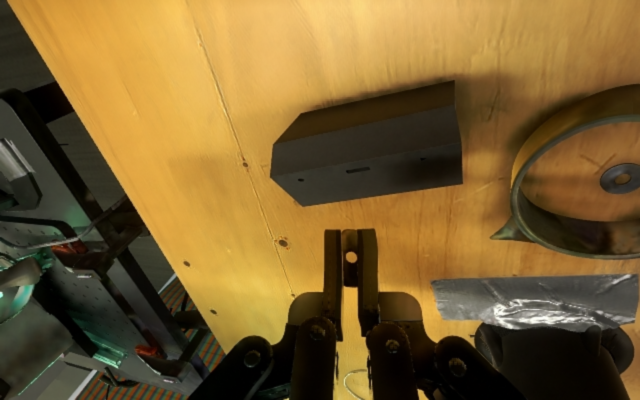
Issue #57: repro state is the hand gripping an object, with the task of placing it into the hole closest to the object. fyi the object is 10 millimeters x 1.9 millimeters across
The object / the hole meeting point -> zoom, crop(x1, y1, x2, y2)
crop(270, 160, 450, 340)
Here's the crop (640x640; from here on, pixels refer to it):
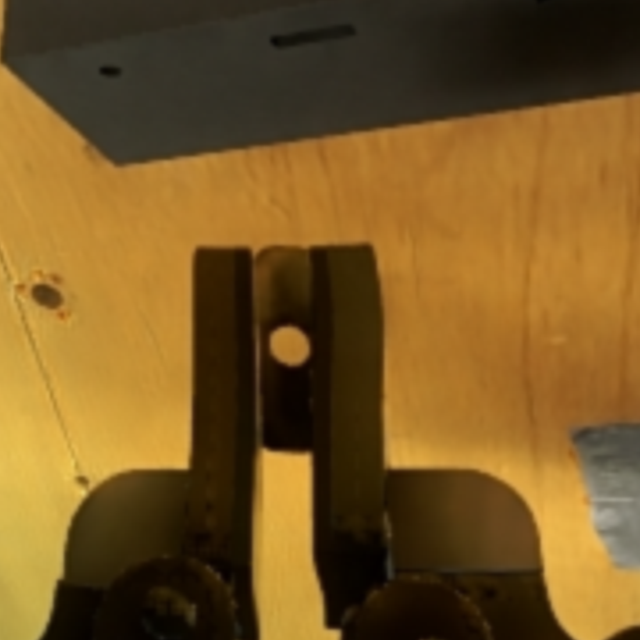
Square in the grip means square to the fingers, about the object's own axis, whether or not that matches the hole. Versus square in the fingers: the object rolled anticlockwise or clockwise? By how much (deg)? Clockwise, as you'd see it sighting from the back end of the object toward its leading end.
clockwise, 10.1°
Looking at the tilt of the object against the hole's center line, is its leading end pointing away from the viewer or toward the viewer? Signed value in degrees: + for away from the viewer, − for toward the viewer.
6.2
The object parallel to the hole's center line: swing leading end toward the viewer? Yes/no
yes
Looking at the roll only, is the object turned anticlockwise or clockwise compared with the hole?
clockwise
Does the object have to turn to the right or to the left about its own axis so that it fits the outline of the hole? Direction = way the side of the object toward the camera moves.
left
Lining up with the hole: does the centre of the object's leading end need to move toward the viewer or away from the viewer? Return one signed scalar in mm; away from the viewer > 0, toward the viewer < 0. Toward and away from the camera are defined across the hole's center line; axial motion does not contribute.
0.7
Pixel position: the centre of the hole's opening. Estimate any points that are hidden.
[312, 36]
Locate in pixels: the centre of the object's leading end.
[288, 247]
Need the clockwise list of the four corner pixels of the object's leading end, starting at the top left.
[255, 242], [323, 247], [320, 253], [253, 248]
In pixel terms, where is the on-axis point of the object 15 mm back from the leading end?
[289, 362]
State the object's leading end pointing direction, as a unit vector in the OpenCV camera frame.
[0.04, -0.86, 0.51]
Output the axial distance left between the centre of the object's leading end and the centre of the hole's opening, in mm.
30.5 mm
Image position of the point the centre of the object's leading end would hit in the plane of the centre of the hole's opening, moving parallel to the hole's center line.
[284, 34]
